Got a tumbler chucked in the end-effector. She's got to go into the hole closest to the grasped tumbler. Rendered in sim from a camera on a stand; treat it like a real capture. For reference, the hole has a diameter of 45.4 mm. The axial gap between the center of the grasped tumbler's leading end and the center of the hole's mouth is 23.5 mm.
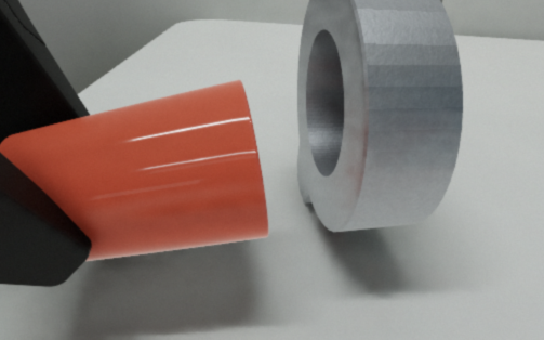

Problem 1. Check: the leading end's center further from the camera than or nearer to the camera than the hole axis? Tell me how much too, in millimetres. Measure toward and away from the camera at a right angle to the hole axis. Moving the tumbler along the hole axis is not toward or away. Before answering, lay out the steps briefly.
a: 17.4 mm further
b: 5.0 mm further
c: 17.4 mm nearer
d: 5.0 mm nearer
Leading end at (253, 157), hole at (322, 103)
Gap along the axis ≈ 23.5 mm
Pushed straight in, it lands at (339, 153)
Its miss has a component of 16.2 px nearer to the camera
Scale that way ≈ 0.93 px/mm
Offset = 16.2 / 0.93 = 17.4 mm
Final answer: c
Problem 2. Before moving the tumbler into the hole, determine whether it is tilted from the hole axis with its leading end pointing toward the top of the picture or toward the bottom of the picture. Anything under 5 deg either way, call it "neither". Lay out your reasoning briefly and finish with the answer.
Leading end at (253, 157)
30 mm back along its center line: (130, 180)
If it were straight, that would be at (128, 163)
The difference has a component of 17.2 px toward the bottom of the picture
At about 4.13 px/mm, that's 17.2 / 4.13 = 4.2 mm
Its back end leans asin(4.2 / 30) = 8° that way, so its leading end points toward the top of the picture
Final answer: up
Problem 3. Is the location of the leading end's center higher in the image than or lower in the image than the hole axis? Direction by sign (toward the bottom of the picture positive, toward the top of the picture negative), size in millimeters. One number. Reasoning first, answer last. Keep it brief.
Leading end at (253, 157), hole at (322, 103)
Gap along the axis ≈ 23.5 mm
Pushed straight in, it lands at (339, 153)
Its miss has a component of 50.1 px toward the bottom of the picture
Scale that way ≈ 3.41 px/mm
Offset = 50.1 / 3.41 = 14.7 mm
Final answer: 14.7
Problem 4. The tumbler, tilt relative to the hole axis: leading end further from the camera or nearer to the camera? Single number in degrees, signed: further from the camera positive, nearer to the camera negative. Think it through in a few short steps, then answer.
Leading end at (253, 157)
30 mm back along its center line: (130, 180)
If it were straight, that would be at (128, 163)
The difference has a component of 0.8 px further from the camera
At about 0.8 px/mm, that's 0.8 / 0.8 = 1.0 mm
Its back end leans asin(1.0 / 30) = 2° that way, so its leading end points nearer to the camera
Final answer: -2
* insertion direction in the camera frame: [0.96, -0.03, 0.27]
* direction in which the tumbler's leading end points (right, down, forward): [0.96, -0.17, 0.24]
